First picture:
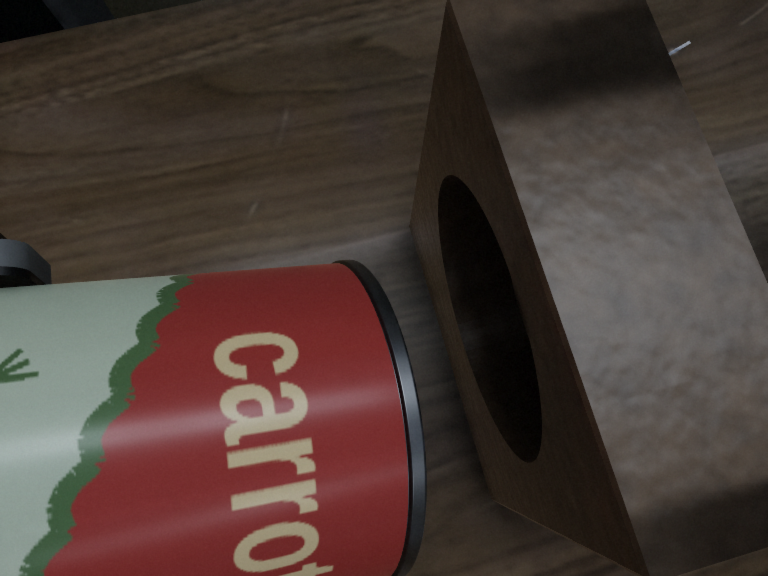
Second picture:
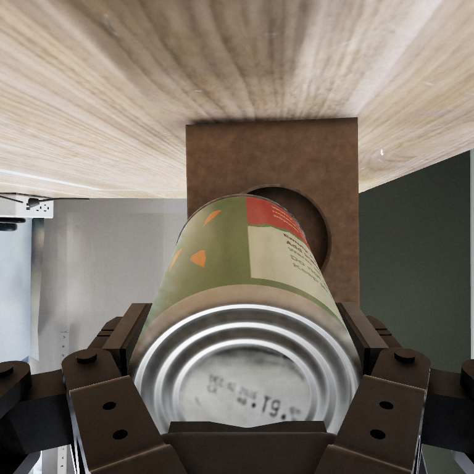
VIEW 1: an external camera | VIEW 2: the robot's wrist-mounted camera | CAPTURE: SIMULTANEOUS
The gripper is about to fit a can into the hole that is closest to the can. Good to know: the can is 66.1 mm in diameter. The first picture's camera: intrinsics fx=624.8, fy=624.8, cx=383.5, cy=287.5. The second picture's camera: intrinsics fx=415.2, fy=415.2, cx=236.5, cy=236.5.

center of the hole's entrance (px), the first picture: (481, 317)
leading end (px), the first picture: (362, 413)
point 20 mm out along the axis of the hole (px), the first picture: (399, 340)
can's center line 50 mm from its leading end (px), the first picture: (108, 455)
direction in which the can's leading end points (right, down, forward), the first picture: [0.93, -0.08, 0.35]
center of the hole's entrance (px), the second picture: (271, 242)
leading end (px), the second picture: (241, 258)
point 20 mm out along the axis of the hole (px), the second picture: (270, 244)
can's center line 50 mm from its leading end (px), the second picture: (243, 308)
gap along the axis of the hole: 32 mm
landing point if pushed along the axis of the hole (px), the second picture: (247, 254)
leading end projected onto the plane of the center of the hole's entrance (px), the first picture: (506, 373)
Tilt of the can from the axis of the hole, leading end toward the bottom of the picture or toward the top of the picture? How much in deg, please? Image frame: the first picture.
down, 6.9°
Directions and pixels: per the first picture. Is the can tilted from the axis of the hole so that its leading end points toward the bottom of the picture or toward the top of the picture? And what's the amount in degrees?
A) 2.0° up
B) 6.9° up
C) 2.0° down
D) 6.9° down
D
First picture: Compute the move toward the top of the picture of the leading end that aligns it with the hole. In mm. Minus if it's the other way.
13
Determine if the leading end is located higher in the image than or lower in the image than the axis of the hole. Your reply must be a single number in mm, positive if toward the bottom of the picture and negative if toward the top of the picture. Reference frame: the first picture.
13
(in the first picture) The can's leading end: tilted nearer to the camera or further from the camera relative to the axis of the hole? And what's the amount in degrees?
further, 17.4°
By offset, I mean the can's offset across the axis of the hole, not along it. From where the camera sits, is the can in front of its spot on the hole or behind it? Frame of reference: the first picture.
in front
